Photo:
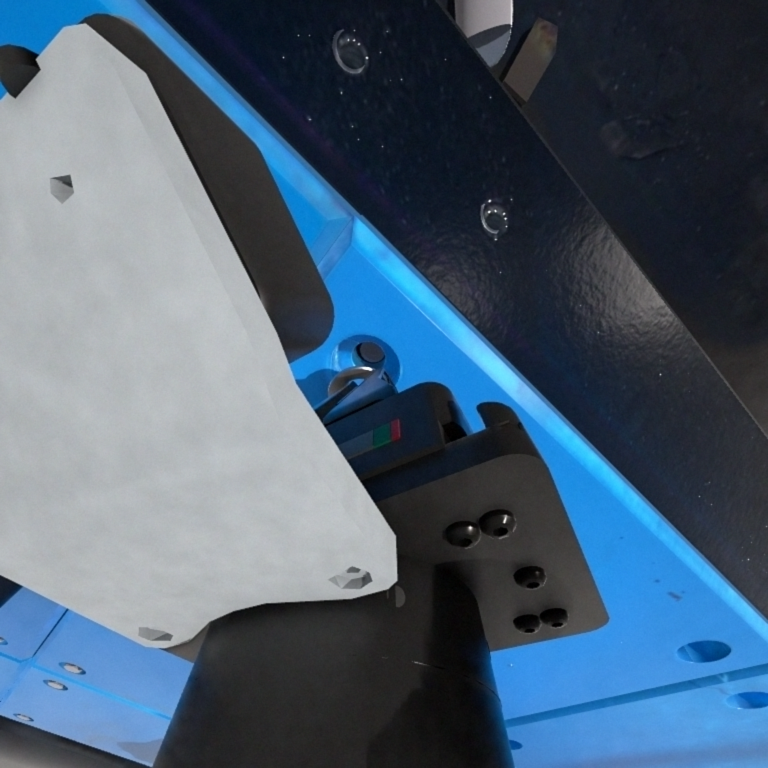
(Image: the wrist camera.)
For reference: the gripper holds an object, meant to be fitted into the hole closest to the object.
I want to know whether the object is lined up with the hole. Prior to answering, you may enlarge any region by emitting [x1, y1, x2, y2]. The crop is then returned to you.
[280, 320, 410, 450]
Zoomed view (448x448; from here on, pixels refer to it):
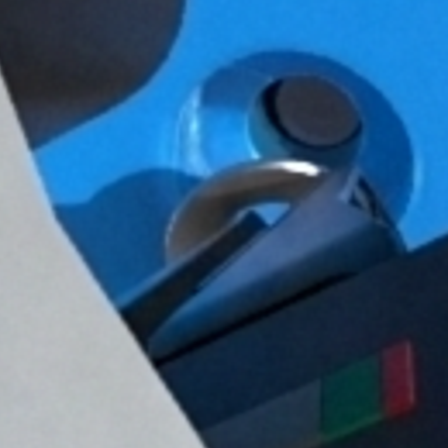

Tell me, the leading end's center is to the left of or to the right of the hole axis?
Right

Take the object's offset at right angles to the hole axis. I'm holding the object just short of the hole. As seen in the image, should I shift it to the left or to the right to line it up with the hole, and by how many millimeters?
To the left, 1 mm

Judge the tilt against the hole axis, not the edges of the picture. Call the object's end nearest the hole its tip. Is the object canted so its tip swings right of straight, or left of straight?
Left

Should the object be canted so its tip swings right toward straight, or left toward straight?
Right

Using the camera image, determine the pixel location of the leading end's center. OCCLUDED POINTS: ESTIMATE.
(269, 243)

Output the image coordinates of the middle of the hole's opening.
(291, 167)

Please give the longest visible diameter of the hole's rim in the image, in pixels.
245

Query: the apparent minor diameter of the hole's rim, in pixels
216

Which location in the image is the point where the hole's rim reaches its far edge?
(255, 264)

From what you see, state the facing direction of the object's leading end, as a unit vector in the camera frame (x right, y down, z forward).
[-0.17, -0.55, 0.81]

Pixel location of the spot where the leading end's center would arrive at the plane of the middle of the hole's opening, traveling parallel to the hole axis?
(292, 179)

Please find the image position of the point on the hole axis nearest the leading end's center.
(267, 231)
